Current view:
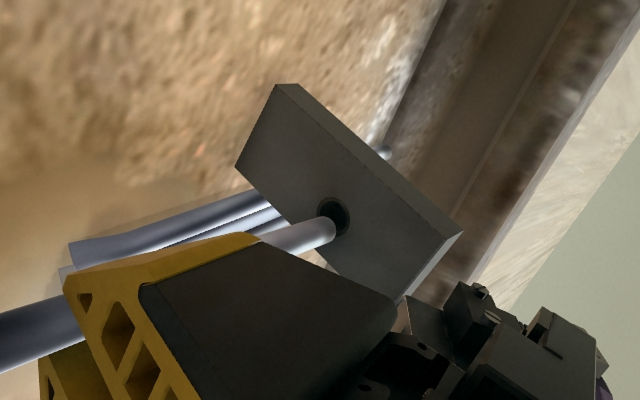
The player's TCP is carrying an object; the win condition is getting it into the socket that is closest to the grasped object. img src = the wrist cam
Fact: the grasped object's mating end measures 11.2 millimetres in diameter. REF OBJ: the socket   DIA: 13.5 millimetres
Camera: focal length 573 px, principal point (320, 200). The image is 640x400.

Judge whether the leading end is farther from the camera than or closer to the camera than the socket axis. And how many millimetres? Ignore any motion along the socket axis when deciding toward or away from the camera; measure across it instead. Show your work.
Leading end at (323, 229), socket at (333, 217)
Gap along the axis ≈ 1.0 mm
Pushed straight in, it lands at (325, 229)
Its miss has a component of 11.4 px farther from the camera
Scale that way ≈ 1.91 px/mm
Offset = 11.4 / 1.91 = 6.0 mm
Final answer: 6.0 mm farther
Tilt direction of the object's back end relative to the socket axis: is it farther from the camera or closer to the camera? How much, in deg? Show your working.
Leading end at (323, 229)
50 mm back along its center line: (256, 253)
If it were straight, that would be at (240, 261)
The difference has a component of 16.8 px closer to the camera
At about 2.04 px/mm, that's 16.8 / 2.04 = 8.2 mm
Its back end leans asin(8.2 / 50) = 9° that way, so its leading end points farther from the camera
Final answer: 9° closer
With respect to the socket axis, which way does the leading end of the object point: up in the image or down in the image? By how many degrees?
1° down
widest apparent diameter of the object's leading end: 27 px
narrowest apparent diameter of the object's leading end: 24 px
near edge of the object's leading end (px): (335, 225)
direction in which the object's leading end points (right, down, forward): [0.46, -0.11, 0.88]
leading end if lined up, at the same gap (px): (331, 217)
